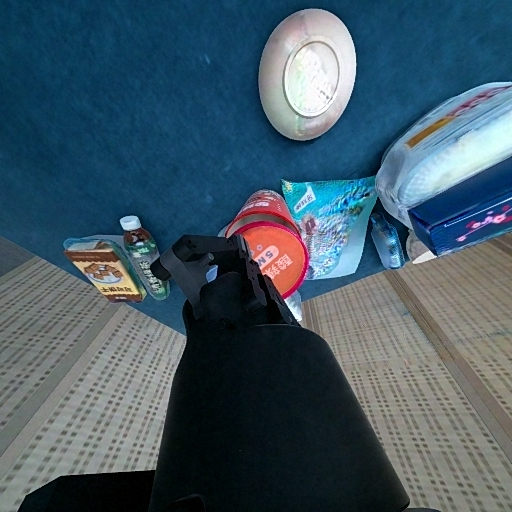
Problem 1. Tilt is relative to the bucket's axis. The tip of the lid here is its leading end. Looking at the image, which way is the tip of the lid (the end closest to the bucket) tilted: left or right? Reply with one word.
left

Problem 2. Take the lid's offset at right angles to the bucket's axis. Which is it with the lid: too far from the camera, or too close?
Too far from the camera, 7.9 mm.

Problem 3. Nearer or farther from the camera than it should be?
farther

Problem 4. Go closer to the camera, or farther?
Closer.

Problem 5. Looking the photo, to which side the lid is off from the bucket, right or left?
Right

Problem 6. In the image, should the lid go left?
Yes

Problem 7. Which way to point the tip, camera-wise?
Toward the camera.
